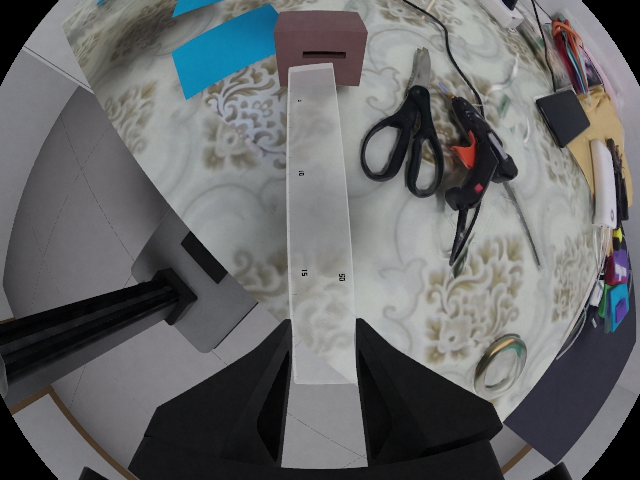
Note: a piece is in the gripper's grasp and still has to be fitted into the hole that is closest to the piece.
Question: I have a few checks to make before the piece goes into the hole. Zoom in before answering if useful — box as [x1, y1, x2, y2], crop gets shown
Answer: [220, 0, 410, 190]
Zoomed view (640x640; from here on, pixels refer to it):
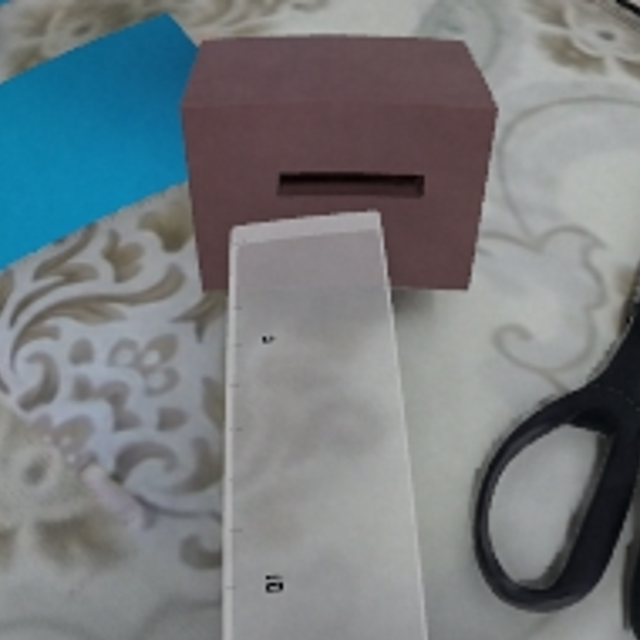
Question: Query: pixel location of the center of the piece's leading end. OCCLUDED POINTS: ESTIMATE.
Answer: (306, 225)
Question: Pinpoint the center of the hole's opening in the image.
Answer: (350, 184)
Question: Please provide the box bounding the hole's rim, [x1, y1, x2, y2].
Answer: [276, 173, 425, 198]
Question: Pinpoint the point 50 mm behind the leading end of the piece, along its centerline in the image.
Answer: (314, 402)
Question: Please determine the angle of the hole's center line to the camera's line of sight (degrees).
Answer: 28°
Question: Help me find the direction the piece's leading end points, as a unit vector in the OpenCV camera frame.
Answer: [-0.05, -0.98, 0.18]
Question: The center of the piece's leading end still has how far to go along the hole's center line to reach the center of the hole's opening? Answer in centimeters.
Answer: 1.22 cm
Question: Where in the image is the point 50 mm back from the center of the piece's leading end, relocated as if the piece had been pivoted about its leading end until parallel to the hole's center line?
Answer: (307, 373)
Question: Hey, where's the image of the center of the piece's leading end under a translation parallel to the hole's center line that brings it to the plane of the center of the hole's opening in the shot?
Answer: (305, 199)
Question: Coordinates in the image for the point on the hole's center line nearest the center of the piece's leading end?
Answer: (353, 210)
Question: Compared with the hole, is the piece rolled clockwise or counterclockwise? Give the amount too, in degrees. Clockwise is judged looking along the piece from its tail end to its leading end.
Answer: Counterclockwise, 7°
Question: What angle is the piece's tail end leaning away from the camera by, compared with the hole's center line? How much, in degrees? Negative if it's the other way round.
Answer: +8
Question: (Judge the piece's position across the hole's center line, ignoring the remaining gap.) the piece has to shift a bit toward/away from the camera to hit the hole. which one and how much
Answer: toward, 3.5 mm
